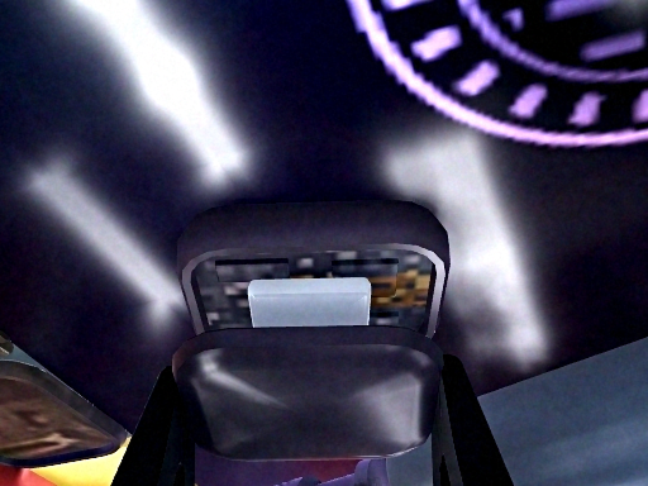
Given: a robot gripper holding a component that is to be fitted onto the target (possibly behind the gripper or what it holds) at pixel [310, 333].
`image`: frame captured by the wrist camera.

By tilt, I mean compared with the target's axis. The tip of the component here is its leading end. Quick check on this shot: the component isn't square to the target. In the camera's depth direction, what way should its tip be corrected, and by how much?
Toward the camera, 6.4°
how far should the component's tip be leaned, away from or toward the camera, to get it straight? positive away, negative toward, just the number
-6.4°
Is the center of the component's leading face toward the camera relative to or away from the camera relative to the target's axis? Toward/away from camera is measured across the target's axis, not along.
Away
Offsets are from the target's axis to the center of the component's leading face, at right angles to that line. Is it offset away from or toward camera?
Away
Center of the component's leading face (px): [309, 391]
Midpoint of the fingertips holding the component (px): [309, 371]
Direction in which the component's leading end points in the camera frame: [-0.01, -0.71, 0.71]
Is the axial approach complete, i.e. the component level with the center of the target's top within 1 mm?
No
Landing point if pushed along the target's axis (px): [309, 339]
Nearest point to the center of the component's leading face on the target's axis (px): [311, 385]
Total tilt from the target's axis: 6.5°
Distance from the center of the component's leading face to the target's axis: 2.3 mm
